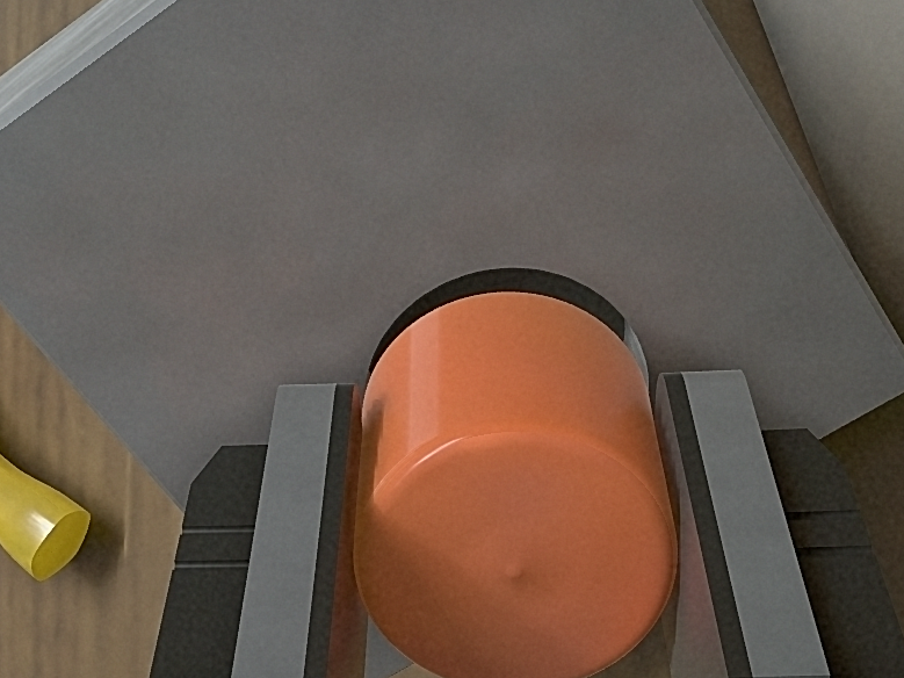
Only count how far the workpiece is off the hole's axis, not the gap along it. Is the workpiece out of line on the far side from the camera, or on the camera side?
On the camera side, 2 mm.
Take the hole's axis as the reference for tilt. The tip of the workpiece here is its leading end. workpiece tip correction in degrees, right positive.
-3
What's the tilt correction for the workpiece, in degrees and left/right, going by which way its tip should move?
3° left
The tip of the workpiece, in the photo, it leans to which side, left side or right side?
right
